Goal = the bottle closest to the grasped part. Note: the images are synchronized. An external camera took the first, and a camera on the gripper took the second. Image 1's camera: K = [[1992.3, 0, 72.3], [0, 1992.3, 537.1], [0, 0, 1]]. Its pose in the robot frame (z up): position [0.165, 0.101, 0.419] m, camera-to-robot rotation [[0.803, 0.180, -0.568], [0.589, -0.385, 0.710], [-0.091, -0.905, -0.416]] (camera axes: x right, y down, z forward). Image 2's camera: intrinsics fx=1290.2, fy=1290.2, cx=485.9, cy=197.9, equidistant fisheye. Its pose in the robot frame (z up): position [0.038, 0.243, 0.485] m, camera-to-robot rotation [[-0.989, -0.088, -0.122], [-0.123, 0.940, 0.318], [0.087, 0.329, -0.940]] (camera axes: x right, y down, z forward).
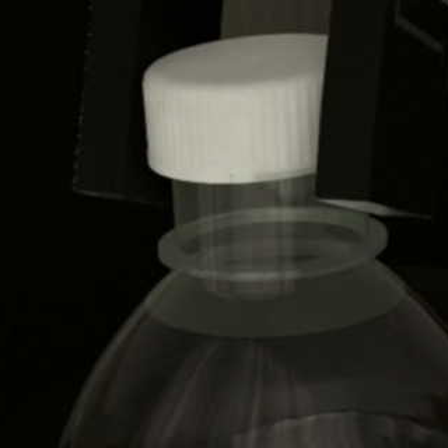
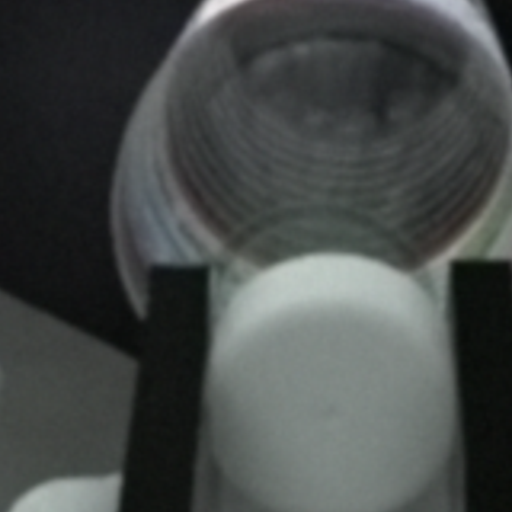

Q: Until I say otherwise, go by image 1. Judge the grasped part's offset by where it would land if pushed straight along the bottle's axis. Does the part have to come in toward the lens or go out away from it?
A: in
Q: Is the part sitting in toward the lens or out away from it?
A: out
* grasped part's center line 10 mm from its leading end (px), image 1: (253, 68)
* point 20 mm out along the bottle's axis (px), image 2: (311, 400)
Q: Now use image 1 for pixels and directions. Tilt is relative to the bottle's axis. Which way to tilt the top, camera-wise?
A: Away from the camera.
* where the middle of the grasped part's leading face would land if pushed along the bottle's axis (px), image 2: (334, 332)
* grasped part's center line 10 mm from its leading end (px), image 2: (331, 413)
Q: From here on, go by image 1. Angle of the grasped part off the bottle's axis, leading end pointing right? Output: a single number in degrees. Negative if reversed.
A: 1
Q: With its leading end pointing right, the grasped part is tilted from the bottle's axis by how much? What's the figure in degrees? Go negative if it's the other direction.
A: 1
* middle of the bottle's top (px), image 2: (317, 319)
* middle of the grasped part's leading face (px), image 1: (259, 149)
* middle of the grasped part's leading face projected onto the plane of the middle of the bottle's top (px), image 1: (264, 230)
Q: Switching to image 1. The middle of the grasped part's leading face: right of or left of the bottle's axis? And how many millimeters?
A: left, 0.9 mm
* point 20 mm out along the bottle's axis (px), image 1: (263, 74)
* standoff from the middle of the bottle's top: 10.3 mm
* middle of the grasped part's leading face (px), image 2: (332, 372)
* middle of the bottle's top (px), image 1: (271, 235)
